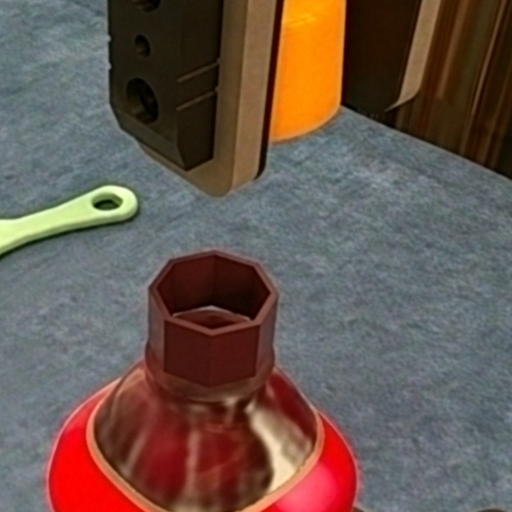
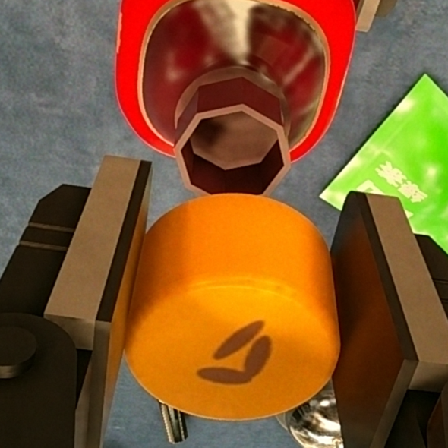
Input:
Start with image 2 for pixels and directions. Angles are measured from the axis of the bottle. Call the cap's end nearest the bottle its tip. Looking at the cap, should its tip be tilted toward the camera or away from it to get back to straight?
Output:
away

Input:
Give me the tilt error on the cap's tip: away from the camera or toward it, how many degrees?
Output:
Toward the camera, 5°

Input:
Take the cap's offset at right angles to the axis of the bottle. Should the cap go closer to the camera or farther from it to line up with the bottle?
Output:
Farther
